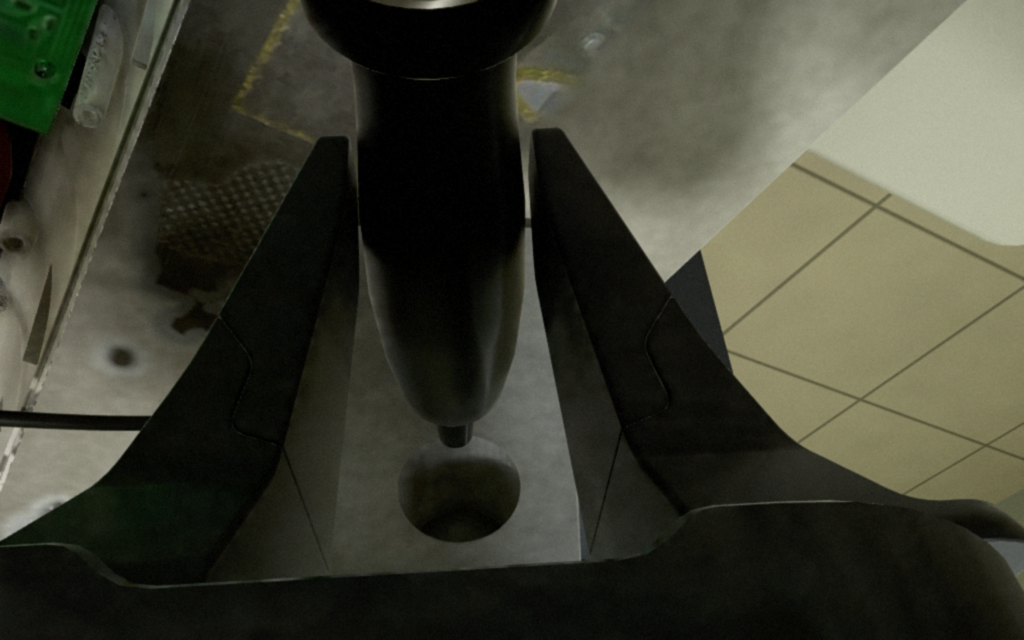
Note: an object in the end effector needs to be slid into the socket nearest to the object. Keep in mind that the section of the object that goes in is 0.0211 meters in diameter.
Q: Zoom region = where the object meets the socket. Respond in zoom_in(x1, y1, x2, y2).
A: zoom_in(160, 30, 770, 640)
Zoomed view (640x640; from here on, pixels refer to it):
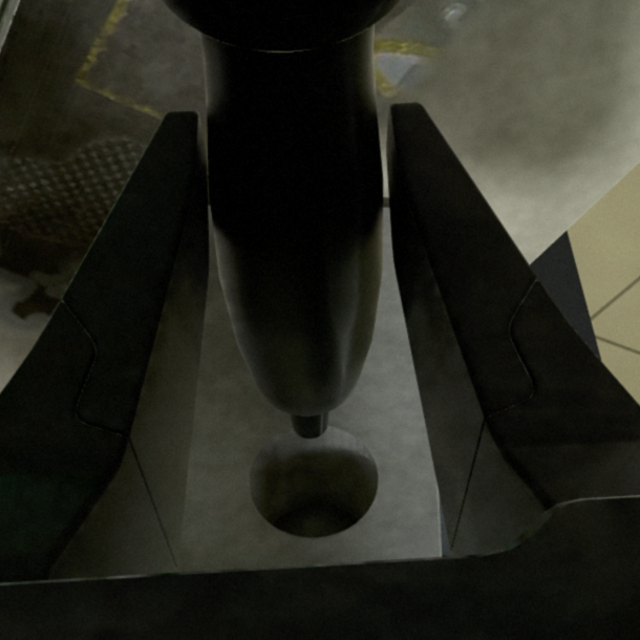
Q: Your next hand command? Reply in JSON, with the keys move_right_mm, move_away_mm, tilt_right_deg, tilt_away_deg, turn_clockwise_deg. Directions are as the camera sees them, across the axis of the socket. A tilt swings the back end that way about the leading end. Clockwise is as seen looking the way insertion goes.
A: {"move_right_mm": 0.3, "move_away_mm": -2.1, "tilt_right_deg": 0, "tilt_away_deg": 11, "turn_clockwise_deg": 0}
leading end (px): [310, 421]
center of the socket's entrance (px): [313, 479]
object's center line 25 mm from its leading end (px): [307, 368]
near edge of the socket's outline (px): [316, 537]
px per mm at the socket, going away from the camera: 4.2
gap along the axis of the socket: 18.6 mm
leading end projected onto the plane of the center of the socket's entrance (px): [312, 470]
